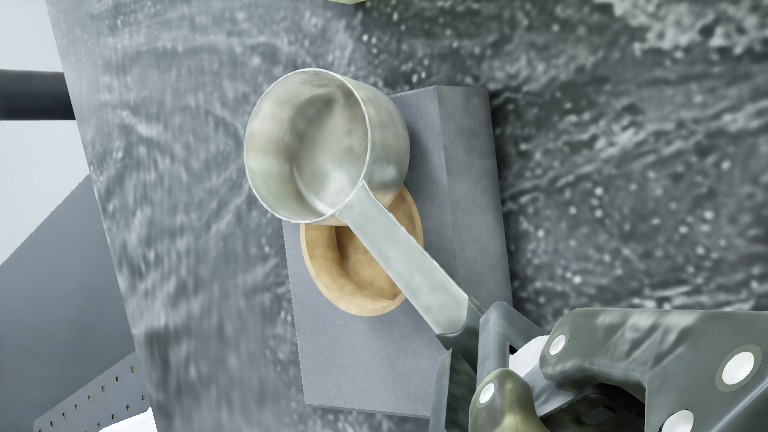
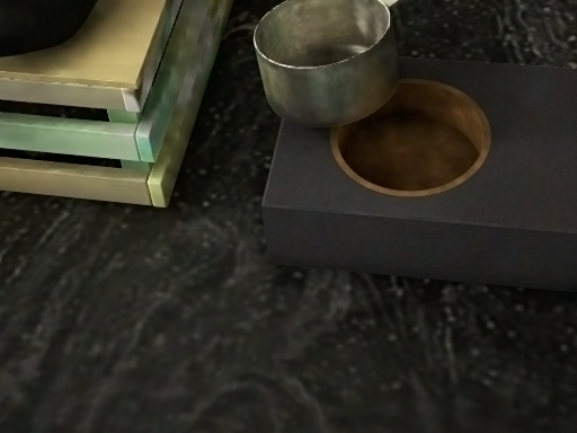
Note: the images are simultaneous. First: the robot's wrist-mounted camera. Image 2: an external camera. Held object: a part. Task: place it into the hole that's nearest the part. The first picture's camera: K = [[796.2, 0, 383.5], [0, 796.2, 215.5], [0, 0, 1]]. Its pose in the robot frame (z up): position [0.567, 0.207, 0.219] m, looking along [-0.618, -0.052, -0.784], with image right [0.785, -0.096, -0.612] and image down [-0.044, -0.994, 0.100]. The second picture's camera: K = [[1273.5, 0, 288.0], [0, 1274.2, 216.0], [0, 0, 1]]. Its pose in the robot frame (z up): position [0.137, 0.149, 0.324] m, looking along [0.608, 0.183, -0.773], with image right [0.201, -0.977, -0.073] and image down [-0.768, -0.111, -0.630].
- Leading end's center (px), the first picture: (351,155)
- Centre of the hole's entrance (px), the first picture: (357,237)
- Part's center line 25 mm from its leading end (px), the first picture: (301,144)
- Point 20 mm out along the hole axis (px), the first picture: (314,245)
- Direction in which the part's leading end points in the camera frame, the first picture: [0.51, 0.04, 0.86]
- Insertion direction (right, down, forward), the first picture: [0.61, -0.10, 0.78]
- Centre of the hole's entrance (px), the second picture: (410,135)
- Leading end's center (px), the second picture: (333,90)
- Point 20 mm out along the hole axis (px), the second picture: (410,90)
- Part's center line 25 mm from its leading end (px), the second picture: (320,23)
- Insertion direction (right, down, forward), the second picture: [0.07, 0.63, 0.77]
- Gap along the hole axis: 8.6 mm
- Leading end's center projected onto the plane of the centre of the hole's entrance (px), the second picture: (334,109)
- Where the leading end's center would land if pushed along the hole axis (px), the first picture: (369,154)
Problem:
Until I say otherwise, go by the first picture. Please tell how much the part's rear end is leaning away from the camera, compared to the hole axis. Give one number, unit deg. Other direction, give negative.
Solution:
-8
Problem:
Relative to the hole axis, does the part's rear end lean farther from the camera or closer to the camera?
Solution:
Closer
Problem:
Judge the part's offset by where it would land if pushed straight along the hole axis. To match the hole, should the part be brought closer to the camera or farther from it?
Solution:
Farther
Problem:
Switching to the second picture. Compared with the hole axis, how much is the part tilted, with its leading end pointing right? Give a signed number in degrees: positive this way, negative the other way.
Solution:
6
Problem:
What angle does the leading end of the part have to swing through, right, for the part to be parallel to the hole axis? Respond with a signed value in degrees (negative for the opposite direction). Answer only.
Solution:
-6
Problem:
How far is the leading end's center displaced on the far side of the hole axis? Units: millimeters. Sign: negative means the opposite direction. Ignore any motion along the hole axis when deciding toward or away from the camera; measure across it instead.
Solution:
12.5
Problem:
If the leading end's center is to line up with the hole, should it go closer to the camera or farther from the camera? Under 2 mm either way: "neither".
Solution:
Closer
